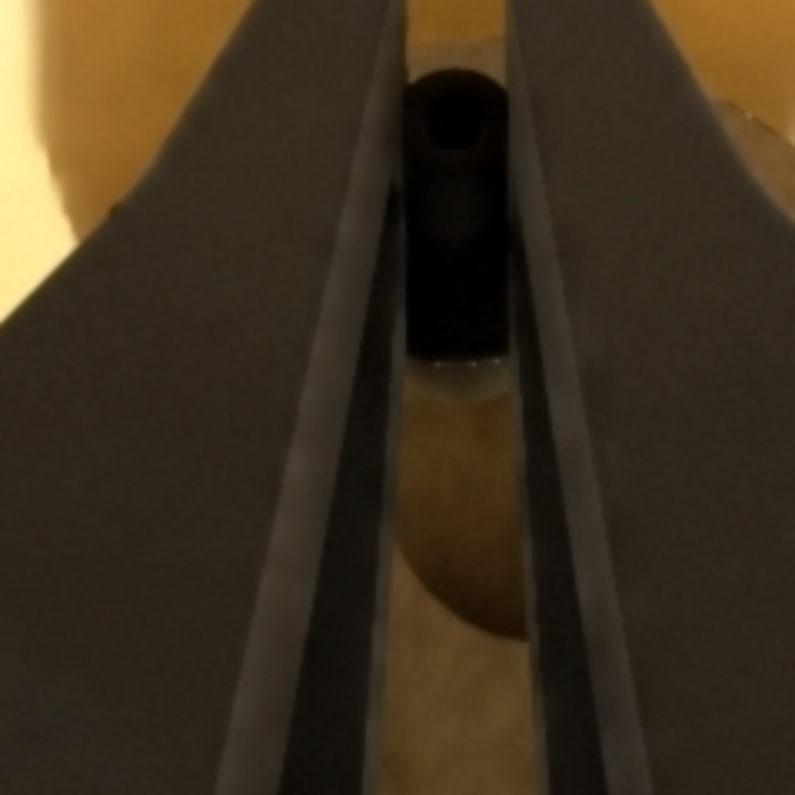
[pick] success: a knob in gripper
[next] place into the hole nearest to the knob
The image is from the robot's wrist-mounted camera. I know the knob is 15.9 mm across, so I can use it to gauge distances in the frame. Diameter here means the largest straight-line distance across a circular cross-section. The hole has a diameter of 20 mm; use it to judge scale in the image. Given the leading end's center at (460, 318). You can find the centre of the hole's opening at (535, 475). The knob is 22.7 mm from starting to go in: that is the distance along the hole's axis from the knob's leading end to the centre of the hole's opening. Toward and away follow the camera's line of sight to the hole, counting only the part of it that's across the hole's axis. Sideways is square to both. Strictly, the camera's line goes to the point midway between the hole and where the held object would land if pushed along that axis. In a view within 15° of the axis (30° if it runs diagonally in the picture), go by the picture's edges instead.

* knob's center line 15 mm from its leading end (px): (456, 182)
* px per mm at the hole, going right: 15.8
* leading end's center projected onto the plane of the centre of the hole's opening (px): (407, 439)
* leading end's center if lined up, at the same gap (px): (606, 359)
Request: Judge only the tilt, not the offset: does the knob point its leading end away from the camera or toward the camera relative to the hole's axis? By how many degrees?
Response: 2° toward
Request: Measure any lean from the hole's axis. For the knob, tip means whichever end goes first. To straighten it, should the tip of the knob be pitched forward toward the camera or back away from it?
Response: The tip should be pitched back away from the camera.
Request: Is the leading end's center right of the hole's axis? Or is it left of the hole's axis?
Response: left
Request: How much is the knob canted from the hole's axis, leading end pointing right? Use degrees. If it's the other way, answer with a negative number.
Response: +12
